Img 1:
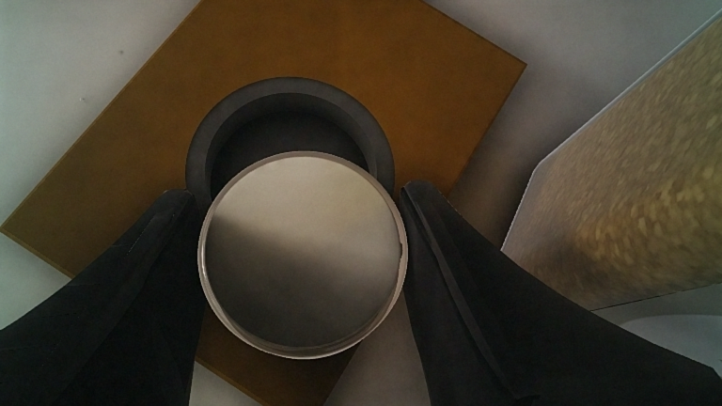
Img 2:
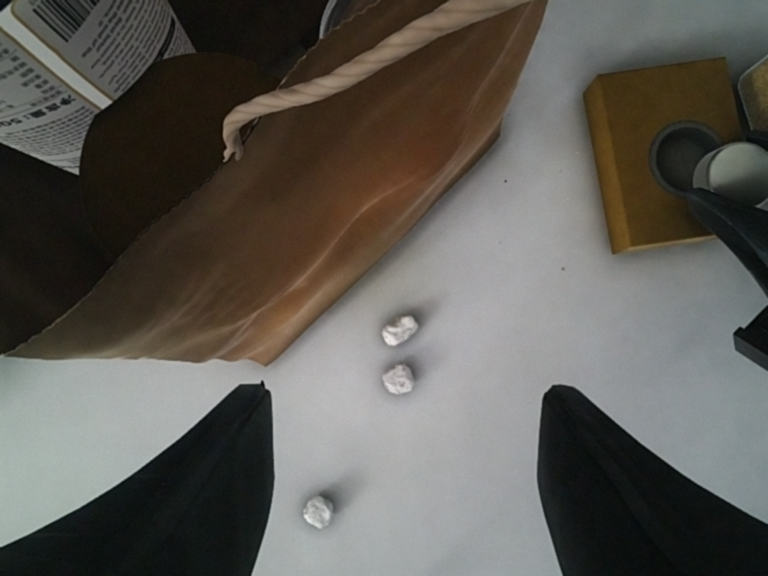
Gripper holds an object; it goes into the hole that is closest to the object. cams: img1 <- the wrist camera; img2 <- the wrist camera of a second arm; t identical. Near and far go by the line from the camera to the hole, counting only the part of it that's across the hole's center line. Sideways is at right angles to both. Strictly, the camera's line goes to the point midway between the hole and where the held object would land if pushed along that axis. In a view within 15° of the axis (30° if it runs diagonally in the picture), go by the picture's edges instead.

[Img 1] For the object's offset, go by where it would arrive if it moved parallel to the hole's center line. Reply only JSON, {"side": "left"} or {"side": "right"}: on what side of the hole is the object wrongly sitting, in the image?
{"side": "right"}
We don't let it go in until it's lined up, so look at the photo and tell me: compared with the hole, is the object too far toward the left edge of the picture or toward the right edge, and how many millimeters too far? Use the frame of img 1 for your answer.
Toward the right edge, 4.8 mm
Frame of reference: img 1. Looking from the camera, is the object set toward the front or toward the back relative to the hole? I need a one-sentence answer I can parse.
It is set toward the front.
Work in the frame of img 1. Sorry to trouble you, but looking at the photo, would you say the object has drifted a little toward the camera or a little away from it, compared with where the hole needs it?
toward
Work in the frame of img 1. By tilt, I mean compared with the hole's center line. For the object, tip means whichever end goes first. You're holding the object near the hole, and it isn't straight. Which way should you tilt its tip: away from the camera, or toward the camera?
toward
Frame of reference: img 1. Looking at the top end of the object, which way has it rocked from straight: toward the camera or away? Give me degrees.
Toward the camera, 2°
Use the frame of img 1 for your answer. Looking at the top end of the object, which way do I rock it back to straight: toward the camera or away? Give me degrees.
Away from the camera, 2°
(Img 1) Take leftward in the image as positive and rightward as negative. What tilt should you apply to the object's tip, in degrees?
4°
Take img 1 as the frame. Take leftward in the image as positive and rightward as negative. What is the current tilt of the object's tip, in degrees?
-4°
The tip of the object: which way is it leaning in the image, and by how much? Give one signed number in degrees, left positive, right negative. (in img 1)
-4°
